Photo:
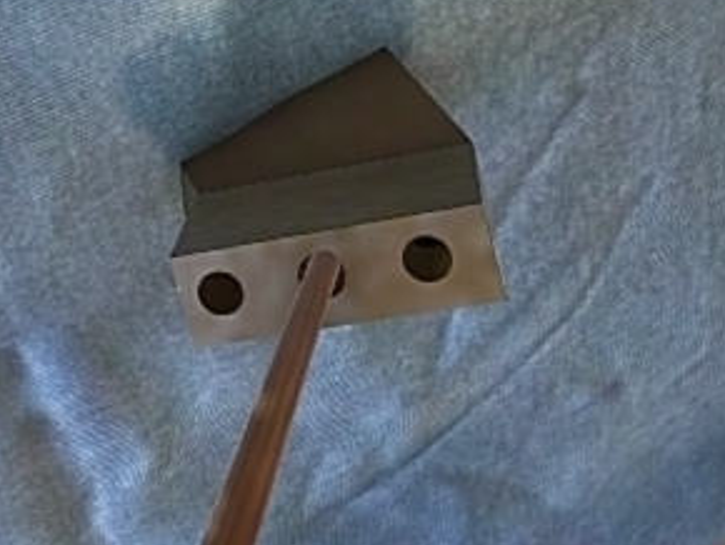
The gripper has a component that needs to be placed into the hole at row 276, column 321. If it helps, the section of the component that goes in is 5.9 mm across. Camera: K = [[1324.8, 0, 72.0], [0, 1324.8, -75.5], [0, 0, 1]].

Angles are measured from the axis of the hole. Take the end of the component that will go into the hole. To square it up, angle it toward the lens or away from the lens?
Away from the lens

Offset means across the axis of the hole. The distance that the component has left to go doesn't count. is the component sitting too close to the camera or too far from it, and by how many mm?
too close to the camera, 8.4 mm

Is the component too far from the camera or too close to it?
Too close to the camera, by 8.4 mm.

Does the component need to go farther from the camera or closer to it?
Farther from the camera, by 8.4 mm.

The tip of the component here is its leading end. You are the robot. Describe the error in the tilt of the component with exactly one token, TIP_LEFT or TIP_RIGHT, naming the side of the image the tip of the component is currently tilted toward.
TIP_RIGHT
